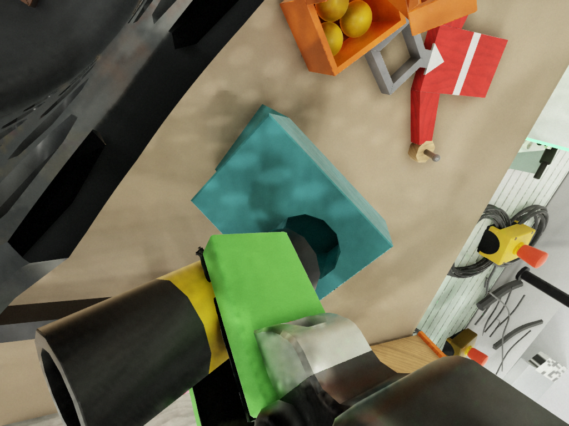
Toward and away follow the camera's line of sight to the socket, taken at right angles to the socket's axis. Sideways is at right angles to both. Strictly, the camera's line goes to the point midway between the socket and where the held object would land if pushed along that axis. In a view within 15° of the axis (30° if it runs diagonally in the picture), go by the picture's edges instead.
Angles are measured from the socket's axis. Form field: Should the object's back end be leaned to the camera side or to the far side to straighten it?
The back end should be leaned 12.2° to the camera side.
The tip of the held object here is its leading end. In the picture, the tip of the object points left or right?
right
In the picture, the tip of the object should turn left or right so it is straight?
left
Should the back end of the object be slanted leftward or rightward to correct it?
It should be slanted rightward.
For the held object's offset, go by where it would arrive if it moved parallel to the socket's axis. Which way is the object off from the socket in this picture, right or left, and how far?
Left, 2.7 mm
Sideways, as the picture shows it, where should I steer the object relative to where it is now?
Further right
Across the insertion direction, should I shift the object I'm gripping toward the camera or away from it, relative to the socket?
I should shift it toward the camera.
